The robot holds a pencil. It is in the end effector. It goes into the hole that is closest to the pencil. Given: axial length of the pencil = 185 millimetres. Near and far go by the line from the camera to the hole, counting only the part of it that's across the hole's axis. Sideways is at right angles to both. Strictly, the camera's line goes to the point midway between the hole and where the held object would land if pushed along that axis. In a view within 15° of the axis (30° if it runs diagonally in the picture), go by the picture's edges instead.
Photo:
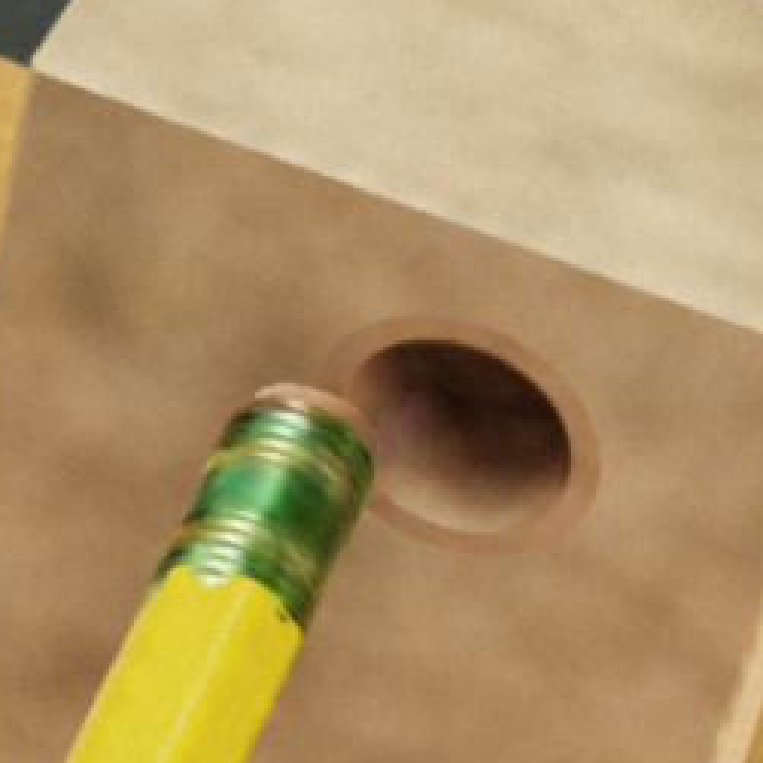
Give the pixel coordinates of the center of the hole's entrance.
(456,436)

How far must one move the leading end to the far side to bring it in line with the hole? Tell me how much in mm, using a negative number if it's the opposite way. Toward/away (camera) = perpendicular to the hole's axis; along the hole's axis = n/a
5.6

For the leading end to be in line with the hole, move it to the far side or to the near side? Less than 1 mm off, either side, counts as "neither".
far side

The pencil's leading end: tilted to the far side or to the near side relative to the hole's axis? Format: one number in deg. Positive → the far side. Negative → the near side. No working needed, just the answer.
-4.2

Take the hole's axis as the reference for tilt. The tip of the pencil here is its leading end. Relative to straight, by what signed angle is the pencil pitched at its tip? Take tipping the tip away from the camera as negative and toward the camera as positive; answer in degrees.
+4.2°

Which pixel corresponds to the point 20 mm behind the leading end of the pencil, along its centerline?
(211,645)

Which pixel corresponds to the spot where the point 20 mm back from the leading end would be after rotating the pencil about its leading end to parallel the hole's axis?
(208,621)

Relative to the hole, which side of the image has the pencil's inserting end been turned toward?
Left

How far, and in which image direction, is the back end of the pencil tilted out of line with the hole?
2.2° to the right

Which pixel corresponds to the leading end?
(321,414)

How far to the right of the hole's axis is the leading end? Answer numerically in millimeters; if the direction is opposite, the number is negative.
-7.3

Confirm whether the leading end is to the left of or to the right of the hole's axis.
left

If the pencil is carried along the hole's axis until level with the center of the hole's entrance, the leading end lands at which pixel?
(379,309)

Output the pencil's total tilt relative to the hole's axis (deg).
4.7°
